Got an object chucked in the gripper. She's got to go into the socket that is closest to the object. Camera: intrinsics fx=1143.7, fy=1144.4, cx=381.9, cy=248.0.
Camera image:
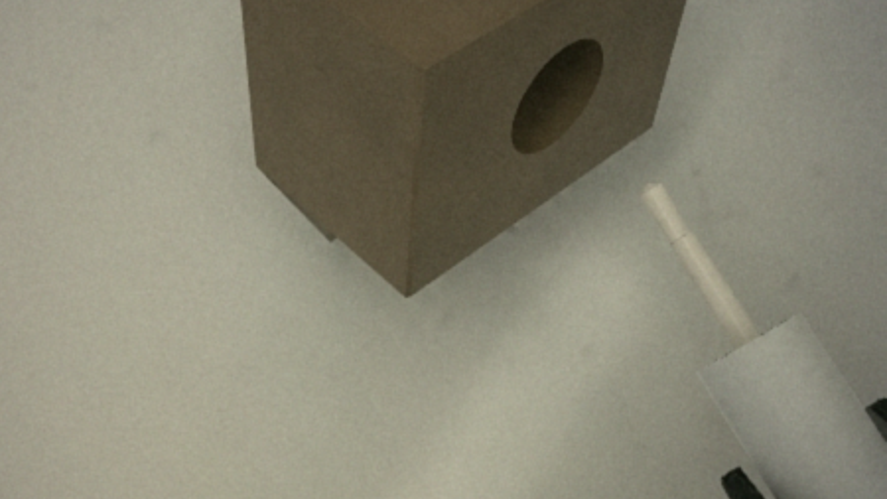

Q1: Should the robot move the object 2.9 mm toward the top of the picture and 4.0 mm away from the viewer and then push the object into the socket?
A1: No. Tilt the object's tail end 22° toward the top of the picture and 11° toward the viewer, pivoting on its leading end. Then make that move, and guide it straight in.
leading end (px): [646, 185]
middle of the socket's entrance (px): [558, 97]
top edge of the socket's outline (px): [597, 41]
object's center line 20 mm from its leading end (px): [727, 311]
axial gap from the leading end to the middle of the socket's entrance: 20.6 mm
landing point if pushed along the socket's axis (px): [536, 107]
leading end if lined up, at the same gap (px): [667, 173]
